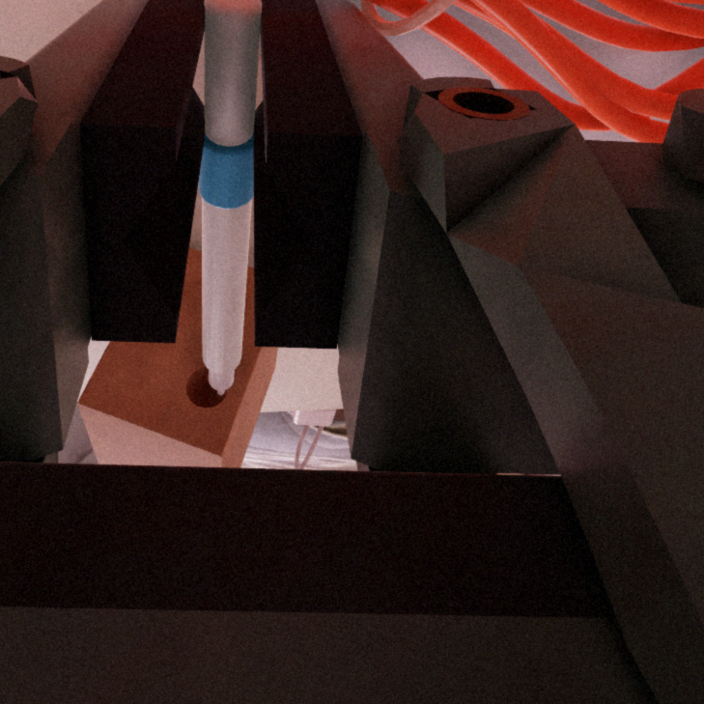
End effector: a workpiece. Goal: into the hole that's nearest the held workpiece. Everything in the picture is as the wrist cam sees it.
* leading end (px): (220, 393)
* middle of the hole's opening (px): (207, 387)
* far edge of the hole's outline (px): (207, 367)
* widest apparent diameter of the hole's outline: 43 px
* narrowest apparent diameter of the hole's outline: 40 px
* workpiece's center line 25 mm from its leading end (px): (222, 331)
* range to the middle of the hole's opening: 17.8 cm
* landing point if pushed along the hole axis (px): (220, 404)

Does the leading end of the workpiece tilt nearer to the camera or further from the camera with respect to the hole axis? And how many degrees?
4 degrees nearer

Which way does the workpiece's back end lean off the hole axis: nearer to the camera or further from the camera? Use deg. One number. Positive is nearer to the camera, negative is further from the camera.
-4

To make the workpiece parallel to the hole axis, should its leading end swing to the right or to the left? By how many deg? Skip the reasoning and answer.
1 degree right

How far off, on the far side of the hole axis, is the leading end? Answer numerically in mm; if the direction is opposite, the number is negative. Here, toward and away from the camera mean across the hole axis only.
-4

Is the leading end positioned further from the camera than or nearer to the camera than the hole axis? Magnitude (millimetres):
4 mm nearer
